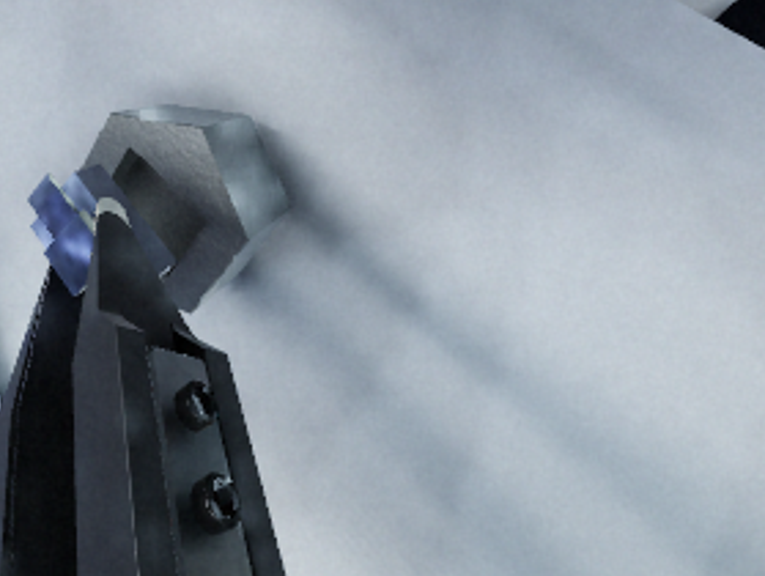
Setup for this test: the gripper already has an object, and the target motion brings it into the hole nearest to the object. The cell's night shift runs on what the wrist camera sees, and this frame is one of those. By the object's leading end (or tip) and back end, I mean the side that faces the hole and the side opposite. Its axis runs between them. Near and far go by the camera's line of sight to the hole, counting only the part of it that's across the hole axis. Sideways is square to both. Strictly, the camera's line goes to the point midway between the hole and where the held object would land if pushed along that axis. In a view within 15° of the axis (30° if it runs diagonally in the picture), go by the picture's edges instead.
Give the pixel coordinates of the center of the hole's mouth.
[148, 211]

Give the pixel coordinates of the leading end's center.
[112, 236]

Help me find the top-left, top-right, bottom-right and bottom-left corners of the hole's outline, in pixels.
[129, 146], [209, 219], [167, 276], [96, 203]

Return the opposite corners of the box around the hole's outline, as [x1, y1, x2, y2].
[96, 146, 209, 276]

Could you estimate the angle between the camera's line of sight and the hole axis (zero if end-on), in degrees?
37 deg

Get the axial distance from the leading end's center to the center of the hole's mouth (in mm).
18.3 mm

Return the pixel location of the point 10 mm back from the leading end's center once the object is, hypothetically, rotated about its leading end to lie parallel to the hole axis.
[82, 251]

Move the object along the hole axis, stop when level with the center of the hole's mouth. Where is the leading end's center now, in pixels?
[157, 215]

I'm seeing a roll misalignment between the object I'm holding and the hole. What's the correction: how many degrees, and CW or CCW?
9° CCW

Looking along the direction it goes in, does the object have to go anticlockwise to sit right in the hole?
Yes

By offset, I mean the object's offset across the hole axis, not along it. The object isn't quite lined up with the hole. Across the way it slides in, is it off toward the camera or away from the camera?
toward

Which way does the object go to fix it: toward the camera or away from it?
Away from the camera, 2.2 mm.

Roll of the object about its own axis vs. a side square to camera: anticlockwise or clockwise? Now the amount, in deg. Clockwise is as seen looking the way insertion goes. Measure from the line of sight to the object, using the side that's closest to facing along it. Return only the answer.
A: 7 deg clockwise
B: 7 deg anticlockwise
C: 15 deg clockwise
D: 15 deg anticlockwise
D

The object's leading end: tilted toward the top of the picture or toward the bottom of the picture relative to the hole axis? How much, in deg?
Up, 1 deg

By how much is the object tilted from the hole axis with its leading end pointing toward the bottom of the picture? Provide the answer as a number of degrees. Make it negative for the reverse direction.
-1
